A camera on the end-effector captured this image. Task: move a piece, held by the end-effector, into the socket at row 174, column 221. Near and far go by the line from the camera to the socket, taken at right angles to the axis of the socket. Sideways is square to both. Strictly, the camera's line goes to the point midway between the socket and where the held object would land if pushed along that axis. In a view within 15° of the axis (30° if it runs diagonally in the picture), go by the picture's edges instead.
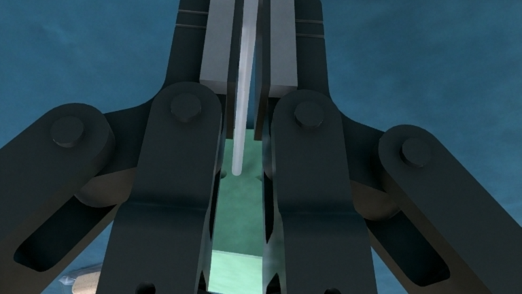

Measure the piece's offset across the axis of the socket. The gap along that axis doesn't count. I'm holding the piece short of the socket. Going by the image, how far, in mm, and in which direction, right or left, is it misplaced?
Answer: 7 mm, right
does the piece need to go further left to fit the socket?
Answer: yes
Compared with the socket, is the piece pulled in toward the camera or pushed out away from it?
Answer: Pulled in
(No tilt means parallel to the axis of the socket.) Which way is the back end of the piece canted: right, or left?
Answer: It's canted right.
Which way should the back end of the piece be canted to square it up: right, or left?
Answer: It should be canted left.
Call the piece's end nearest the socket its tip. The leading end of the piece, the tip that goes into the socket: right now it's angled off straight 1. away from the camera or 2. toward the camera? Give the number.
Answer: 1
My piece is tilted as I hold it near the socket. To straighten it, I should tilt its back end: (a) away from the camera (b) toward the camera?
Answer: a
